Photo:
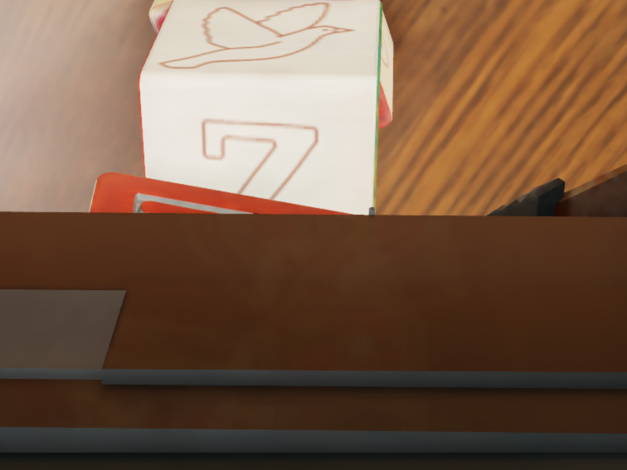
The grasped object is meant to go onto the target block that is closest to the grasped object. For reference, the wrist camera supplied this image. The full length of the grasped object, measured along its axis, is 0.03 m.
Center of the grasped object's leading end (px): (219, 320)
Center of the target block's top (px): (257, 182)
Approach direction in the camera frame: [0.18, -0.47, 0.86]
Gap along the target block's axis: 35.7 mm
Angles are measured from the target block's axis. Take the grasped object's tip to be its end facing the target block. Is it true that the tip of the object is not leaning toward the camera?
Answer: Yes
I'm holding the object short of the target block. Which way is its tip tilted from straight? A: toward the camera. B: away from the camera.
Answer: B
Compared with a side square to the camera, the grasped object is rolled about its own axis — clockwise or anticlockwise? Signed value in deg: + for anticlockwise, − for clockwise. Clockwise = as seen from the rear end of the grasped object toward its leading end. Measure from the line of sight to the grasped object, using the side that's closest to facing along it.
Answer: -10.4
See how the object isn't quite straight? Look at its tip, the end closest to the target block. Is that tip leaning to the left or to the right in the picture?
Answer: Left
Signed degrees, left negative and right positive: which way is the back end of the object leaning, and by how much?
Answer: +6.2°
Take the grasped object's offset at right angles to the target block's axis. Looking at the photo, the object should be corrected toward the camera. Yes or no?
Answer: No
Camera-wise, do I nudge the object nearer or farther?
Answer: farther
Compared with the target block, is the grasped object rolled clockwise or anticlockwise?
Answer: Clockwise
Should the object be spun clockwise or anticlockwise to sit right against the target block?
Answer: anticlockwise
